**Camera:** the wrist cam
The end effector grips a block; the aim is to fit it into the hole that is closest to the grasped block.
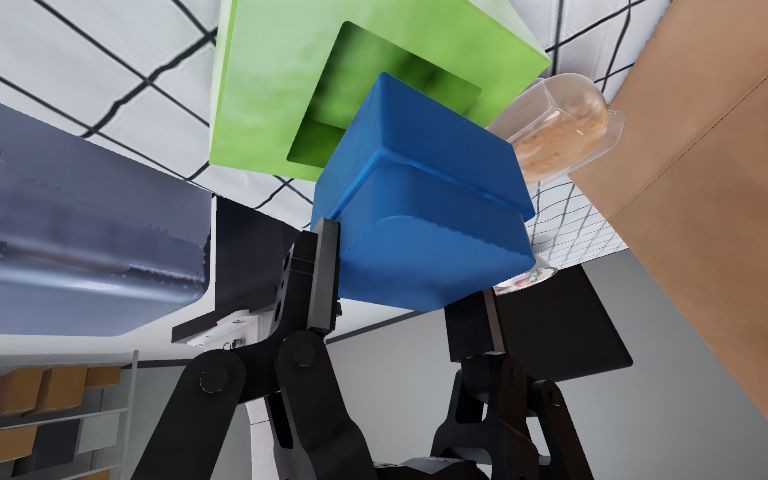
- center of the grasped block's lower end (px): (407,164)
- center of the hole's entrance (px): (380,126)
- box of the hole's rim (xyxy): [285, 18, 483, 183]
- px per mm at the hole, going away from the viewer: 1.7
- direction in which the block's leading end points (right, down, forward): [-0.02, -0.86, 0.51]
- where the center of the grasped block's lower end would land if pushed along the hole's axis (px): (398,137)
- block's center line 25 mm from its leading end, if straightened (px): (422,212)
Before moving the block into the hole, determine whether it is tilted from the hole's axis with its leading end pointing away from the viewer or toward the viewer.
away
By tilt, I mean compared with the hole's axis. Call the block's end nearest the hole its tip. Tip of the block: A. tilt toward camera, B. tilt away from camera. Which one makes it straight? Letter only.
A
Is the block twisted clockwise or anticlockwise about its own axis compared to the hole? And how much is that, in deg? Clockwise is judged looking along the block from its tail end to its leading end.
0°
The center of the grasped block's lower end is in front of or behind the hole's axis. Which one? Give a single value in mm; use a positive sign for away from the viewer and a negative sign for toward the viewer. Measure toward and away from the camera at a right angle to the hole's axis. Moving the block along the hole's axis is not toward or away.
10
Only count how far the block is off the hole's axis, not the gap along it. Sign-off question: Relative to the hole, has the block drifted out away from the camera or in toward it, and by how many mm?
Out away from the camera, 10 mm
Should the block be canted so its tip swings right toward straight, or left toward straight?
Left
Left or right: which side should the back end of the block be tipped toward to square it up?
Right
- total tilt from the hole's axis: 13°
